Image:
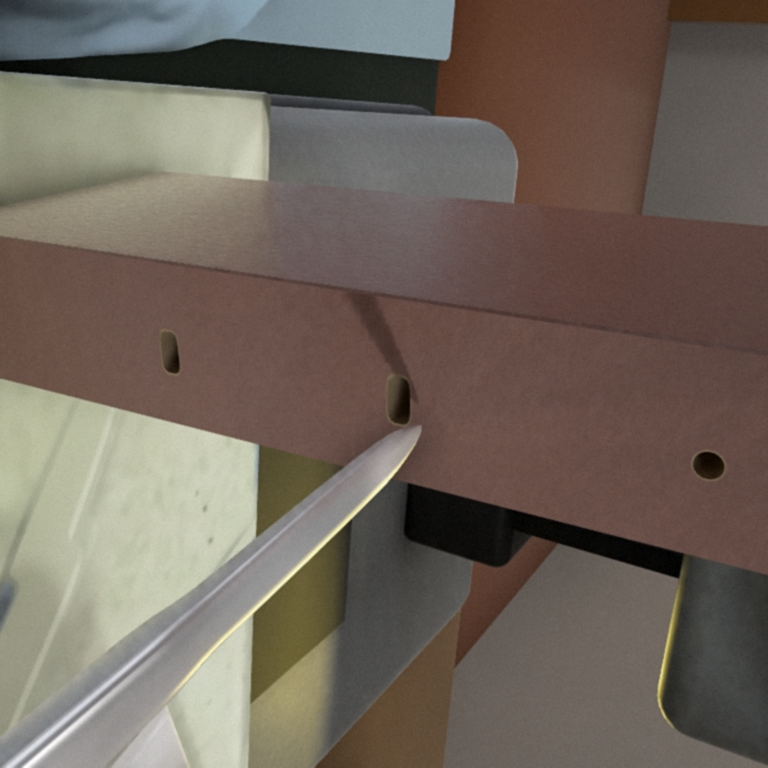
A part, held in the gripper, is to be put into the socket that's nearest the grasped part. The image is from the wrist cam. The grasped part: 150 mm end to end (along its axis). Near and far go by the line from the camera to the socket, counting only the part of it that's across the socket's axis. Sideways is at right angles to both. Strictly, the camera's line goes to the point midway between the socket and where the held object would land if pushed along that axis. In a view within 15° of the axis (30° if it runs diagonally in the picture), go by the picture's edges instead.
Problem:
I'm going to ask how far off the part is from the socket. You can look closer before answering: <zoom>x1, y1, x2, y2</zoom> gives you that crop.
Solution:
<zoom>270, 320, 520, 570</zoom>
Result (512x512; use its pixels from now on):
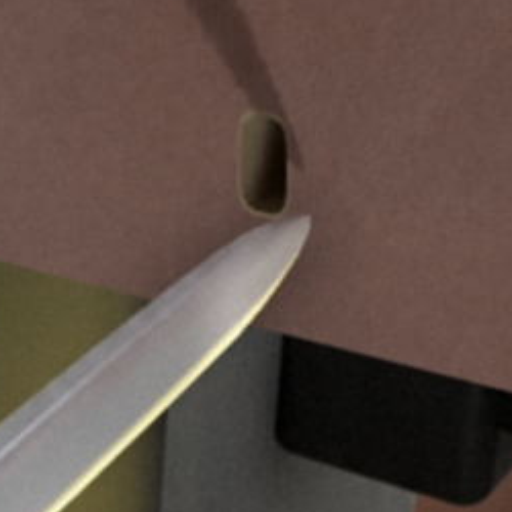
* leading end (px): (308, 221)
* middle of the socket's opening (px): (263, 165)
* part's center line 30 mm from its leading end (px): (69, 433)
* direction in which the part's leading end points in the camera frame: [0.40, -0.28, 0.87]
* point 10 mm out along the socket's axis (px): (181, 226)
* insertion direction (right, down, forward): [0.49, -0.34, 0.81]
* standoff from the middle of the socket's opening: 2.5 mm
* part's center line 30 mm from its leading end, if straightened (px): (20, 463)
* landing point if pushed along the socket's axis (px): (326, 206)
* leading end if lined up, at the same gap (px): (244, 179)
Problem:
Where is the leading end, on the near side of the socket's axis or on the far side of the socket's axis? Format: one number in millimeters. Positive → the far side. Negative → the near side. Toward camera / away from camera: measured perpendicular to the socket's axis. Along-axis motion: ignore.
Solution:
-1.8
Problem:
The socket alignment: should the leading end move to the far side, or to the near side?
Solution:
far side
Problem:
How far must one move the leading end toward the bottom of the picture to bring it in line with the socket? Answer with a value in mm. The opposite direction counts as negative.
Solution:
-4.4
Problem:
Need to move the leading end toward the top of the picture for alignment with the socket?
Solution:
yes
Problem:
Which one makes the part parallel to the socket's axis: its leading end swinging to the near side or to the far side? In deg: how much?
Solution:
near side, 7 degrees
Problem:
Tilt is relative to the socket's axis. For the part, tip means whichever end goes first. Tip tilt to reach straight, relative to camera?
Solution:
7° toward the camera.
